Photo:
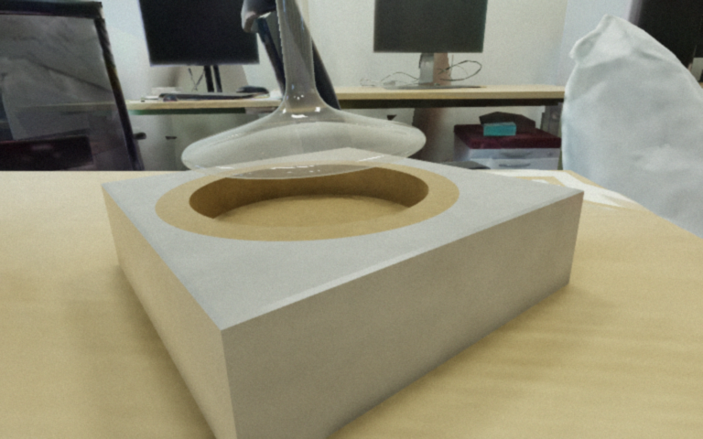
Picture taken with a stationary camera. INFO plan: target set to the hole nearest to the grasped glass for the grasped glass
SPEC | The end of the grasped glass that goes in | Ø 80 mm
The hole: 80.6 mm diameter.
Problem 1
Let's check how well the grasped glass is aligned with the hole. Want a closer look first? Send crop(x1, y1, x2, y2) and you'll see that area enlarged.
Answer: crop(90, 0, 520, 430)
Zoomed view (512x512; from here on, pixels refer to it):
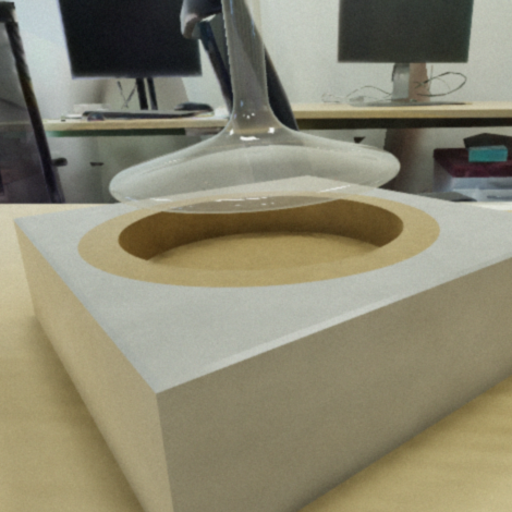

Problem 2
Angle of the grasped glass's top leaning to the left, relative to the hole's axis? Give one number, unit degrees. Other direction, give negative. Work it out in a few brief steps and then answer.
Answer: Bottom at (258, 172)
30 mm back along its center line: (246, 59)
If it were straight, that would be at (251, 59)
The difference has a component of 4.4 px to the left
At about 3.81 px/mm, that's 4.4 / 3.81 = 1.2 mm
Its top leans asin(1.2 / 30) = 2° that way, so its bottom points to the right
=> 2

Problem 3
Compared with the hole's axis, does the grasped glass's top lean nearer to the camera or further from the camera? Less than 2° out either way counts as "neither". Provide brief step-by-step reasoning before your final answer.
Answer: If it were straight, the grasped glass would be seen about 82° from end-on
It's seen about 78° from end-on
Its top leans 82 - 78 = 4° nearer to the camera, so its bottom points further from the camera
=> nearer

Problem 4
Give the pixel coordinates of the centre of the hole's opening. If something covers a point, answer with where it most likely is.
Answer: (264, 223)

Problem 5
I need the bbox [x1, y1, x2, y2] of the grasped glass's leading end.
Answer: [110, 148, 398, 214]

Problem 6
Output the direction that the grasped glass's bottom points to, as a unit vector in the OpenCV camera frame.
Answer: [0.06, 0.92, 0.39]

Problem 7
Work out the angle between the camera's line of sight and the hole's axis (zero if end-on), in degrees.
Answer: 76

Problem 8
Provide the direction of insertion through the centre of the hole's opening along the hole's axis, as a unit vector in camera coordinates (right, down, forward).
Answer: [0.02, 0.95, 0.33]

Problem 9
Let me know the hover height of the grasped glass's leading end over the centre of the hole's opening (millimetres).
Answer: 14.6

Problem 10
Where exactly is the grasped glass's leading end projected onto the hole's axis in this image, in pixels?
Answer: (261, 173)

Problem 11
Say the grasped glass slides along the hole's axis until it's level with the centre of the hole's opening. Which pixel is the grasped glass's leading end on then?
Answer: (261, 222)
